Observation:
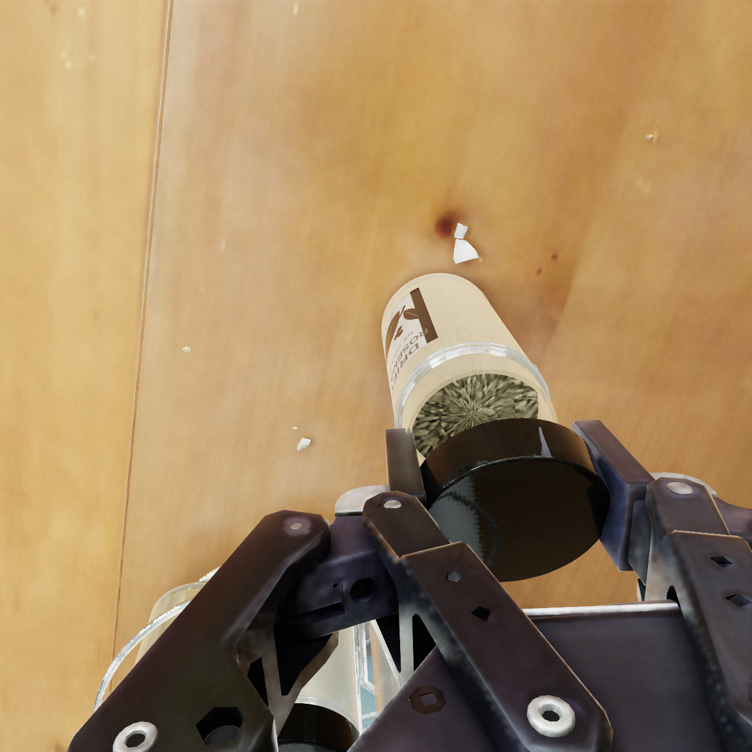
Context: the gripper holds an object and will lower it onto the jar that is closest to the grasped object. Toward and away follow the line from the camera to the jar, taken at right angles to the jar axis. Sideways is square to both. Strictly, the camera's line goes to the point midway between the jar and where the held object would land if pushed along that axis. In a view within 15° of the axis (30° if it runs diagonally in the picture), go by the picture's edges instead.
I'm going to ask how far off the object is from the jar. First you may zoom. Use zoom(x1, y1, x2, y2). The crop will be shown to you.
zoom(360, 340, 700, 680)
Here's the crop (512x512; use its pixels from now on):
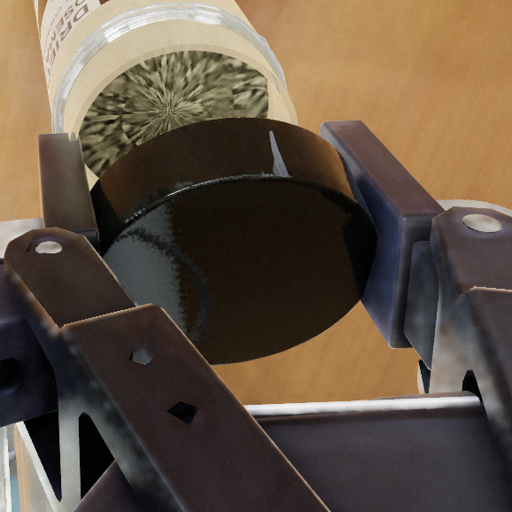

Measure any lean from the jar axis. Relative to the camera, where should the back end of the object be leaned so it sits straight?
Toward the camera

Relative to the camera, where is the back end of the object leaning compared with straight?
Away from the camera

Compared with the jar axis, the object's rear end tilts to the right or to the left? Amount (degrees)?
5 degrees left

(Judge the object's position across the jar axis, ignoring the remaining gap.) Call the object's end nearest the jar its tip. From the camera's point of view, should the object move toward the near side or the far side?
Toward the near side.

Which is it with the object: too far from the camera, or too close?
Too far from the camera, 7 mm.
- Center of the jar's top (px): (184,150)
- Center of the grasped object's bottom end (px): (215,219)
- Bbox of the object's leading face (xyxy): [78, 115, 355, 306]
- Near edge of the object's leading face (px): (175,126)
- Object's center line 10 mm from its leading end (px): (229,268)
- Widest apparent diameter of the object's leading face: 281 px
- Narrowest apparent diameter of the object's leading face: 183 px
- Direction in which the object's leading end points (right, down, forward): [-0.06, -0.62, 0.79]
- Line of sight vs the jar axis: 32 degrees
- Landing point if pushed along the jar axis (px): (200,181)
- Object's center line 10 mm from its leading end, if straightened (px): (230,256)
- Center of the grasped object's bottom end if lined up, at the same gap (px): (198,186)
